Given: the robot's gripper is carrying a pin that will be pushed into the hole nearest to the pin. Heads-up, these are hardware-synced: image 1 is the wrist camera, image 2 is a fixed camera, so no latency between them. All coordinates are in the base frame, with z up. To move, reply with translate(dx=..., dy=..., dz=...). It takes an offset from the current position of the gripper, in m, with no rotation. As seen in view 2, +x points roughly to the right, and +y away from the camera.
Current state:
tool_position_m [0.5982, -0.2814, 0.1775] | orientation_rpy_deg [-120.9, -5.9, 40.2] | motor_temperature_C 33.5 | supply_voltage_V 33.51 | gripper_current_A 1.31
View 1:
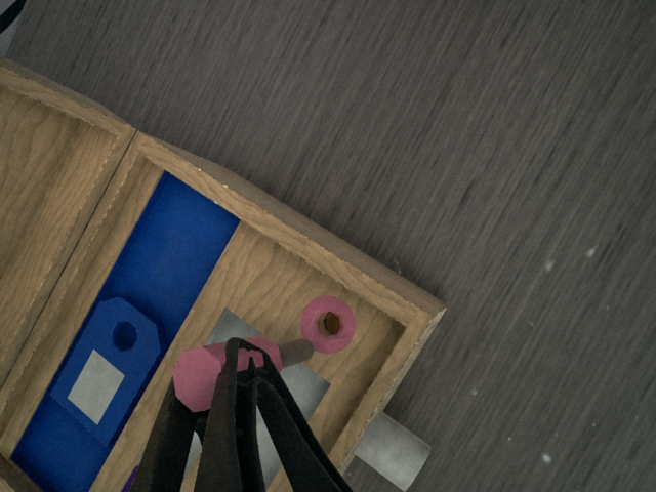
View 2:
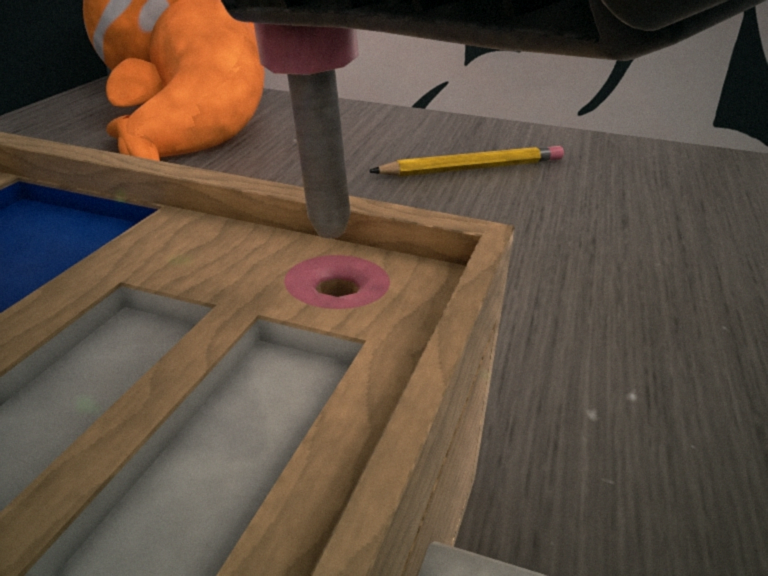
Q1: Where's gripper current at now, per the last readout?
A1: 1.31 A
